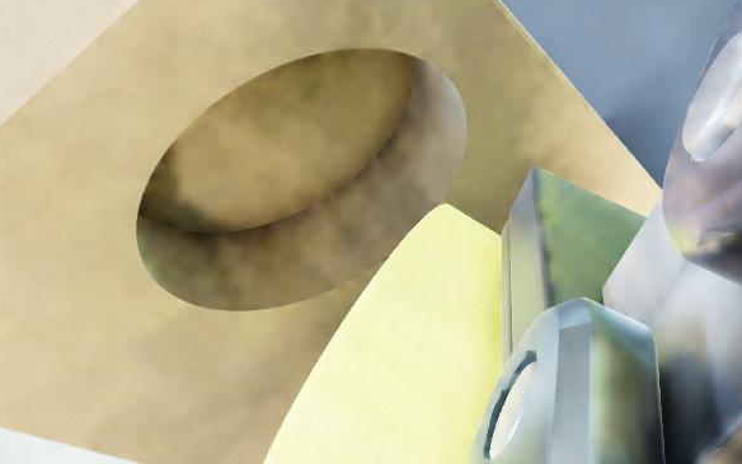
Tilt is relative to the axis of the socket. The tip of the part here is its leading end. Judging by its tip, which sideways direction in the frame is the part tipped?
Left

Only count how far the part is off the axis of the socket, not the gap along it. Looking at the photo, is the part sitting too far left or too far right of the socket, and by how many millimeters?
Too far left, 3.9 mm

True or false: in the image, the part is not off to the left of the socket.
False

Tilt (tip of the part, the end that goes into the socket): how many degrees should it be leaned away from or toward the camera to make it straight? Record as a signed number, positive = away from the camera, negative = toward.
22°

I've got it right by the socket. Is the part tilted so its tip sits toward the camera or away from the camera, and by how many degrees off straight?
Tip toward the camera, 22°

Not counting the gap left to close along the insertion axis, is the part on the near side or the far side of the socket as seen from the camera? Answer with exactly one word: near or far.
far

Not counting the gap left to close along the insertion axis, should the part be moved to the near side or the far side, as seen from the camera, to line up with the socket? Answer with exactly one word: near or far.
near

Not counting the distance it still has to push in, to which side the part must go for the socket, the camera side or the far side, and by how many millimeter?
To the camera side, 0.9 mm.
